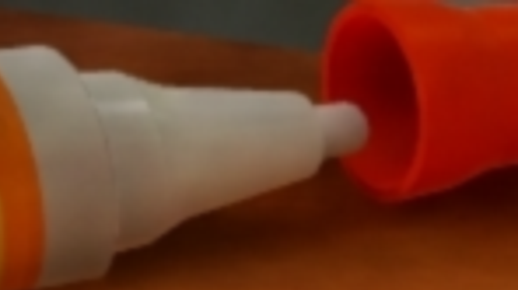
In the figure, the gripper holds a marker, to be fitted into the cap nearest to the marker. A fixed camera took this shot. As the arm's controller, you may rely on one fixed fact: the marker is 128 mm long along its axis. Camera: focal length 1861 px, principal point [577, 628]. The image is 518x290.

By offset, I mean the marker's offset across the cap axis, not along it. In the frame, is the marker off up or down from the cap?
down
